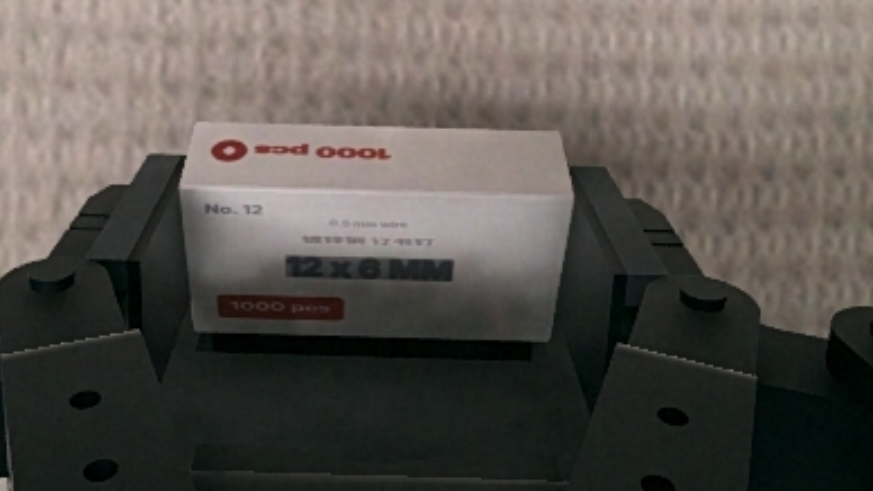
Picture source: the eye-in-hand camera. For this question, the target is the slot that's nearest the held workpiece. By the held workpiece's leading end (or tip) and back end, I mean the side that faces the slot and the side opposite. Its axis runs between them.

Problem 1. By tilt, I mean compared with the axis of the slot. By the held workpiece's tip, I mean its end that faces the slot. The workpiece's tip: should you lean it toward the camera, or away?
toward
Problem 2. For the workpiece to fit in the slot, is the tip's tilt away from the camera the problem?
Yes
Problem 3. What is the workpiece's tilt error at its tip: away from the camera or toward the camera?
The tip is off by 16° away from the camera.
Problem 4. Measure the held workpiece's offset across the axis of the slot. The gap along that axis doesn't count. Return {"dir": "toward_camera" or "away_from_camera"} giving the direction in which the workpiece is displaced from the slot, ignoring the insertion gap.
{"dir": "toward_camera"}
